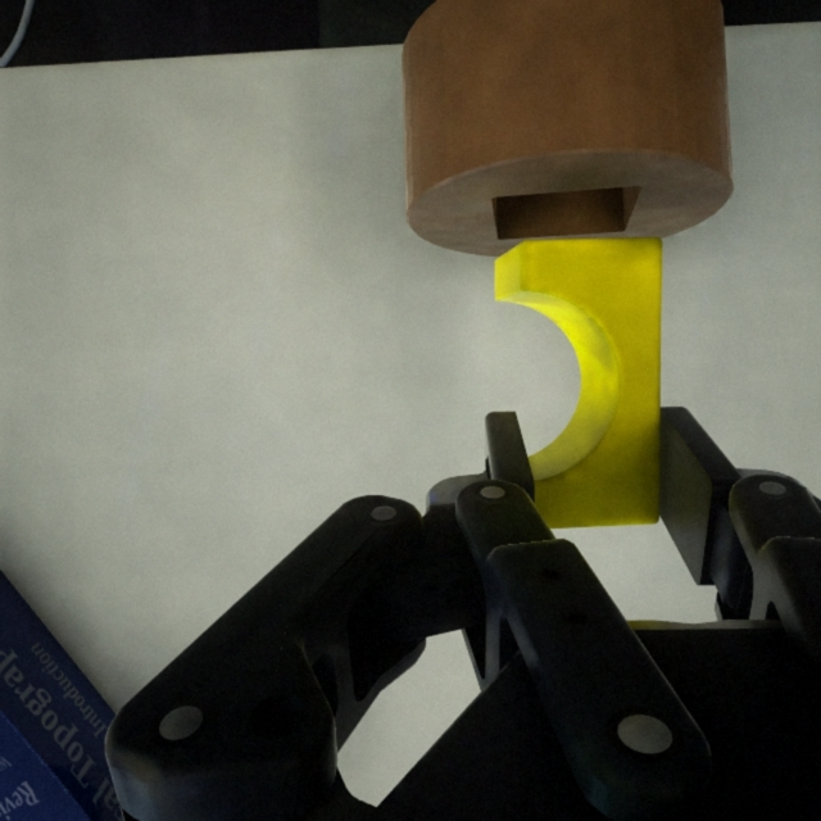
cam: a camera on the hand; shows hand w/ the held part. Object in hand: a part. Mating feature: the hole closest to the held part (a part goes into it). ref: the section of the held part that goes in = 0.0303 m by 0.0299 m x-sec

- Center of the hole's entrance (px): (563,215)
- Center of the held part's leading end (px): (572,247)
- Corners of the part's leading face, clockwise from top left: (493,257), (521,238), (664,236), (614,254)
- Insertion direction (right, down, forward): [-0.03, -1.00, 0.07]
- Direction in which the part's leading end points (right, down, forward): [-0.03, -1.00, -0.08]
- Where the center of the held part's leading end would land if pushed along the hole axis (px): (570,197)
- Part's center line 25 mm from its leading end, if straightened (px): (576,359)

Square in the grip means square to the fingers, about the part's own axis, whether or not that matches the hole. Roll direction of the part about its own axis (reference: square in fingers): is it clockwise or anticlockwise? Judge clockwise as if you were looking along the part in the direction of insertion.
Clockwise

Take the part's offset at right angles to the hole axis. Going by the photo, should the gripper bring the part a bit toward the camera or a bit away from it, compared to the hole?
A bit away from the camera, 12.7 mm.

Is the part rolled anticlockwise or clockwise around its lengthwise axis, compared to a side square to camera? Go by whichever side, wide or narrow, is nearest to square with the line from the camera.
Clockwise

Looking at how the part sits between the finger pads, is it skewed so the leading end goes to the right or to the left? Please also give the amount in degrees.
0°

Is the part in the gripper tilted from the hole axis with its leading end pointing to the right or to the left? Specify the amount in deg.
2° right

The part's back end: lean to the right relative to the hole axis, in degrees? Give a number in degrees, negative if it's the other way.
-2

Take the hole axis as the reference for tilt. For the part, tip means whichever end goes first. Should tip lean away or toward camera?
away

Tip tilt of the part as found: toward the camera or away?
As found, the tip is tilted 8° toward the camera.

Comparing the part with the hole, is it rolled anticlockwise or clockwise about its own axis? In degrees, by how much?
13° clockwise

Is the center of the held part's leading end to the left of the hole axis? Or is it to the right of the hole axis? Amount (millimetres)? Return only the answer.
1.8 mm right
